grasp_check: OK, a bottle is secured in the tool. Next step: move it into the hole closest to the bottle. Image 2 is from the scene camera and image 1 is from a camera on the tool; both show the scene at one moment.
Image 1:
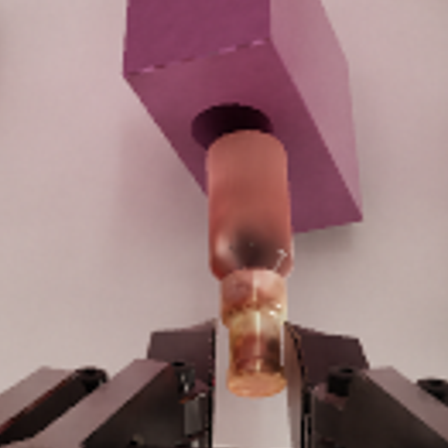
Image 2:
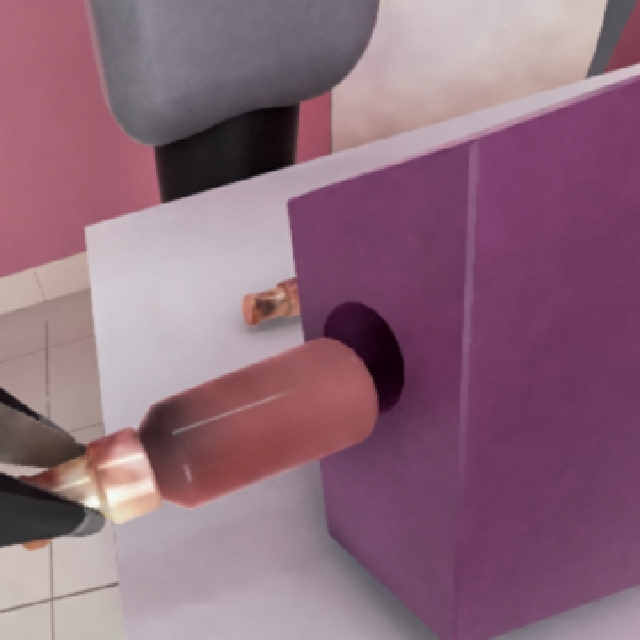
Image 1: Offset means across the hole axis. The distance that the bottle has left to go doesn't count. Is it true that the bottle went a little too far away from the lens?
Yes
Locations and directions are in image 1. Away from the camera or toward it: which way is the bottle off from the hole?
away
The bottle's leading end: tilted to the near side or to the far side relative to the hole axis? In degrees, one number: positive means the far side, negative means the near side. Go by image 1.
-0.8
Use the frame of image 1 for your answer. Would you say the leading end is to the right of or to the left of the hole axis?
Right
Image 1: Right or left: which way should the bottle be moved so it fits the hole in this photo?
left
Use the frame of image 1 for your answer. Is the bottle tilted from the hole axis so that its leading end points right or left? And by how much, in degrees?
1.2 deg left
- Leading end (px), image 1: [246, 150]
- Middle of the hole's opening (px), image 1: [231, 129]
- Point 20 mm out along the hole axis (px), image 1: [232, 199]
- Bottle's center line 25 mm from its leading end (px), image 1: [250, 241]
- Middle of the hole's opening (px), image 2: [358, 360]
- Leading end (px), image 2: [342, 388]
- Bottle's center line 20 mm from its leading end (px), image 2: [232, 430]
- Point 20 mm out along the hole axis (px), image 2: [249, 399]
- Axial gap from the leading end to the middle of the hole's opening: 5 mm
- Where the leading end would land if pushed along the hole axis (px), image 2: [370, 377]
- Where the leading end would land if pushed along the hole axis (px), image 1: [245, 133]
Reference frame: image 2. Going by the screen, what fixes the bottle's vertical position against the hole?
Bring it higher
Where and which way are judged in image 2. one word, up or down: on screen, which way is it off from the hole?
down
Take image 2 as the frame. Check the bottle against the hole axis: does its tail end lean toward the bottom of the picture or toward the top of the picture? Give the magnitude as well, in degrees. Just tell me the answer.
1.5 deg down
